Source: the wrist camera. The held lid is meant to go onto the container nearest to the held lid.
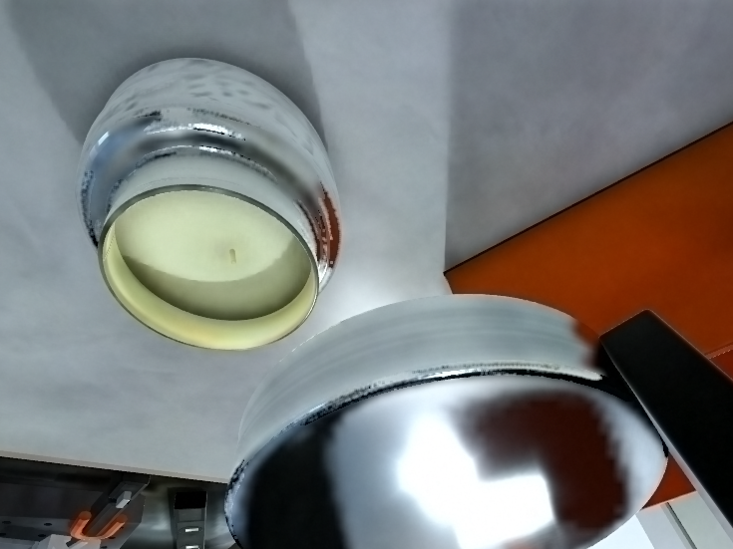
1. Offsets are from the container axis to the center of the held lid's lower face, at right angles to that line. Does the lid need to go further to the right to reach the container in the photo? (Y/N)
N

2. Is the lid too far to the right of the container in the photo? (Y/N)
Y

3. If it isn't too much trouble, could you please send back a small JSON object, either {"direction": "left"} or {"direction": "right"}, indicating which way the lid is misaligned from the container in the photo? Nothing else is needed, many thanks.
{"direction": "right"}

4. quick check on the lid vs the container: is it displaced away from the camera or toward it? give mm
toward the camera, 22.5 mm

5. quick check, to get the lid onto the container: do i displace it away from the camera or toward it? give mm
away from the camera, 22.5 mm

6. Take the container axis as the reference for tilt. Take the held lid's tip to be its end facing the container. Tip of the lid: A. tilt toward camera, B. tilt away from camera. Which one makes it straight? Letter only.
A

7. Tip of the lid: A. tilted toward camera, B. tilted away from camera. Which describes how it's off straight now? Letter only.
B

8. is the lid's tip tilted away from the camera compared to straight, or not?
yes

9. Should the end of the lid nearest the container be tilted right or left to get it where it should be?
left

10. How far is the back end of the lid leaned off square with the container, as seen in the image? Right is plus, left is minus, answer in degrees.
-7°
